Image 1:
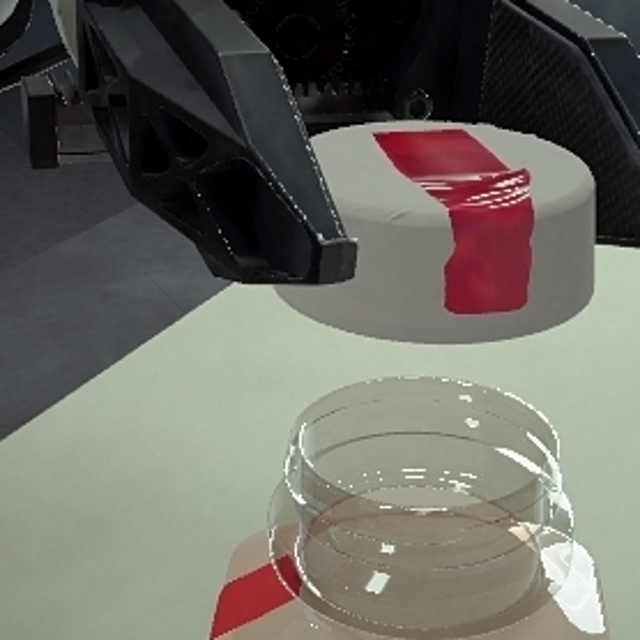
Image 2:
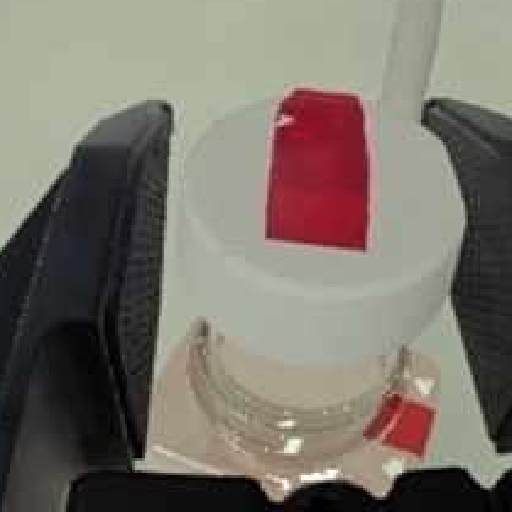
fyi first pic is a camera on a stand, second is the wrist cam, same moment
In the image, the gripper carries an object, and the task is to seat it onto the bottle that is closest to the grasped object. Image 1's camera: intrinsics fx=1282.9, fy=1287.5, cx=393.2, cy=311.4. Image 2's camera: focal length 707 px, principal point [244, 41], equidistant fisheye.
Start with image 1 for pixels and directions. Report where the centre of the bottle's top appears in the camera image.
[424, 436]
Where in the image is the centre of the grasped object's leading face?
[431, 275]
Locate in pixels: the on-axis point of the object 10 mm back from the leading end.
[435, 199]
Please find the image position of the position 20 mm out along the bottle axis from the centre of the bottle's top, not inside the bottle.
[432, 295]
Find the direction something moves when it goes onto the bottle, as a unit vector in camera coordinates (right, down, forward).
[-0.04, 0.91, 0.42]
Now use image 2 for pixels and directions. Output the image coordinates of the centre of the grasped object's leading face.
[317, 248]
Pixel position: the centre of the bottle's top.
[306, 323]
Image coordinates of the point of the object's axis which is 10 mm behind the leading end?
[324, 201]
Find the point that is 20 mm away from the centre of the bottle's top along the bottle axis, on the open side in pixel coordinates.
[318, 248]
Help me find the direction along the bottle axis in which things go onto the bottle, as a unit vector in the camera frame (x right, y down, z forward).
[-0.02, 0.83, 0.55]
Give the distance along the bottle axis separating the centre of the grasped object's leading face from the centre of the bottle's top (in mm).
22
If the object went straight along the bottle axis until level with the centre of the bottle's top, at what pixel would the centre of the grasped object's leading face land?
[304, 331]
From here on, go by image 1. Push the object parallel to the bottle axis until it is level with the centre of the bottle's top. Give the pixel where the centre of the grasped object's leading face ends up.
[423, 429]
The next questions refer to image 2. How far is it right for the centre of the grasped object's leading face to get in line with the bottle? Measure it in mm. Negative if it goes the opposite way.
0
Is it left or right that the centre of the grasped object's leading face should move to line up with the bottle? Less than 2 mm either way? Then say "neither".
neither
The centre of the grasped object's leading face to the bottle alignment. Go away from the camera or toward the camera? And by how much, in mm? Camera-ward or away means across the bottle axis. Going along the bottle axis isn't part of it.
2 mm away
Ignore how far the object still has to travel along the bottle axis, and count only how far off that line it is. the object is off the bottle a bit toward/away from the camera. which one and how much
toward, 2 mm
